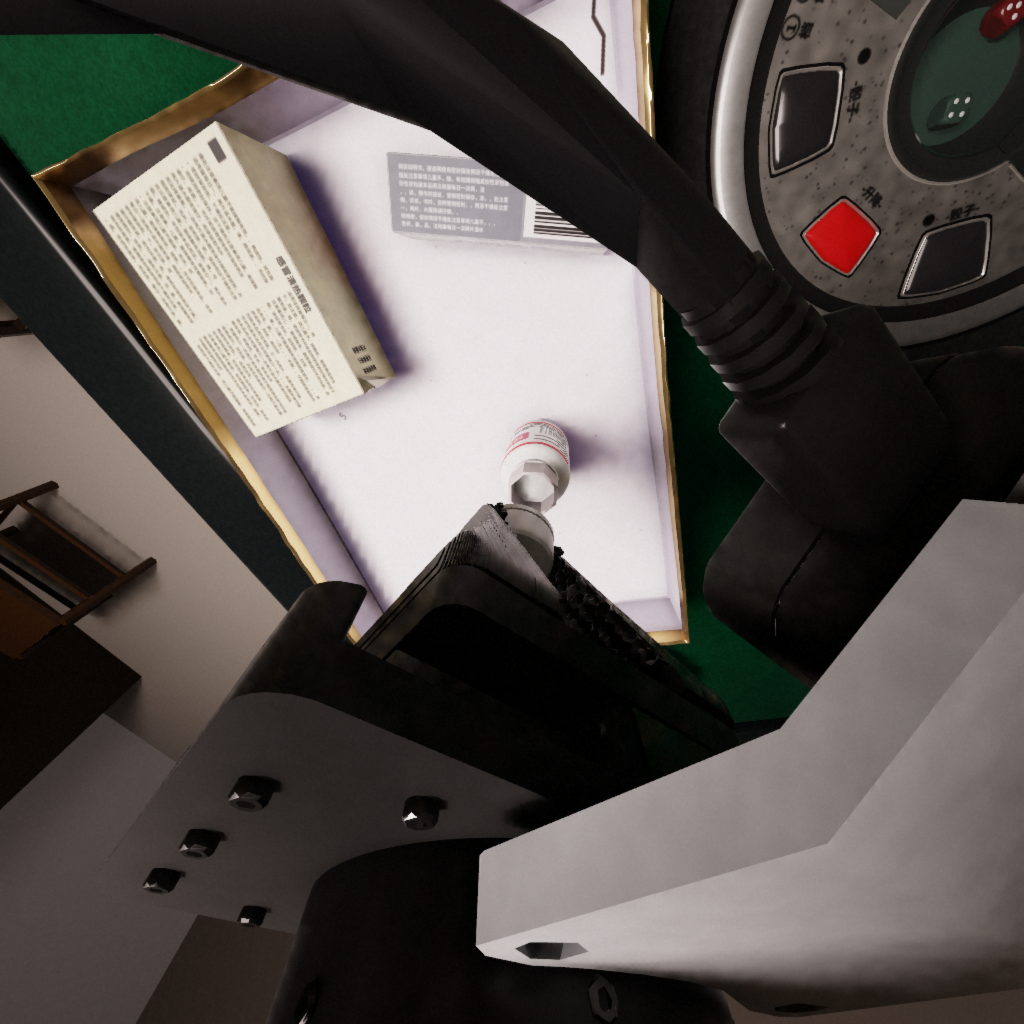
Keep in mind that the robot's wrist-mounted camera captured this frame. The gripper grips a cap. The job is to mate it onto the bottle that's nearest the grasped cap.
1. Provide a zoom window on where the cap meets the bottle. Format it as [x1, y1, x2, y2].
[420, 420, 610, 610]
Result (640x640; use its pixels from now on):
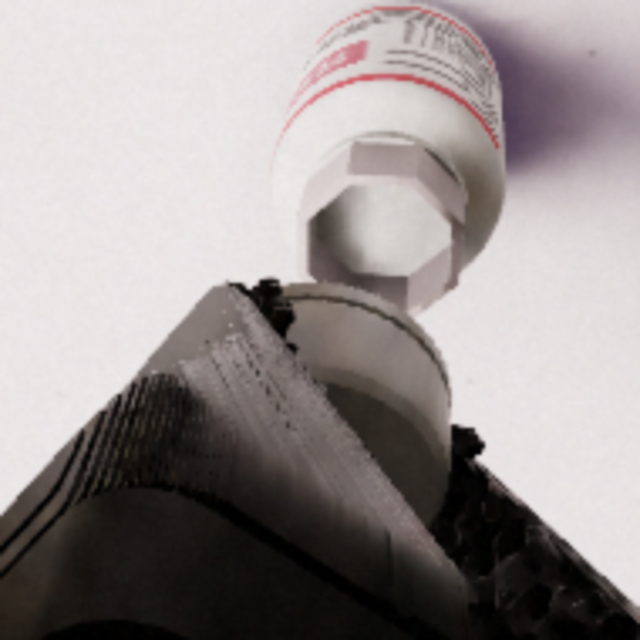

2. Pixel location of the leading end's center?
(318, 388)

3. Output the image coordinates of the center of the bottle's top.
(378, 250)

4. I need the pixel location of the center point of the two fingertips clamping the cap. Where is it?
(306, 399)

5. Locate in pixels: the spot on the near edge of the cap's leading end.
(332, 280)

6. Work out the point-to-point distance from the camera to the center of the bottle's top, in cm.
17.6 cm

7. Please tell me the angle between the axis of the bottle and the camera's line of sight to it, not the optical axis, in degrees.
28°

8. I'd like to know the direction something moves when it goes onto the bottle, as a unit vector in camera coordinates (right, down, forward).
[0.10, -0.51, 0.85]

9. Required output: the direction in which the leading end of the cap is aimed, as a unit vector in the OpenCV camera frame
[0.08, -0.58, 0.81]

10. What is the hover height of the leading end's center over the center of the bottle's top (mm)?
38.0 mm

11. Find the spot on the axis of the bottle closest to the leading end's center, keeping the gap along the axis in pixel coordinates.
(359, 408)

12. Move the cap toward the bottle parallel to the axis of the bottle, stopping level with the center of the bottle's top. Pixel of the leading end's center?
(345, 233)

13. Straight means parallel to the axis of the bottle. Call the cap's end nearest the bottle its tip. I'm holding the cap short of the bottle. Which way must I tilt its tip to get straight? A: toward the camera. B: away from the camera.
B

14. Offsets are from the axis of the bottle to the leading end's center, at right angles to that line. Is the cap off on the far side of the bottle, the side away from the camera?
No

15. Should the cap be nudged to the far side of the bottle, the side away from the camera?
Yes

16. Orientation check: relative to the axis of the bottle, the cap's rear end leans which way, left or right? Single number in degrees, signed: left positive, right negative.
-2

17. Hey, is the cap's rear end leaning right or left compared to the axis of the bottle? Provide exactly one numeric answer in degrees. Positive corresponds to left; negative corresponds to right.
-2

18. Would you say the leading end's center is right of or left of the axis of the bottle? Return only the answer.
left

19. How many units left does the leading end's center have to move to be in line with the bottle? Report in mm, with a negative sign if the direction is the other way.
-5.0

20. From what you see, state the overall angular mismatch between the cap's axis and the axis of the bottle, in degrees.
5°
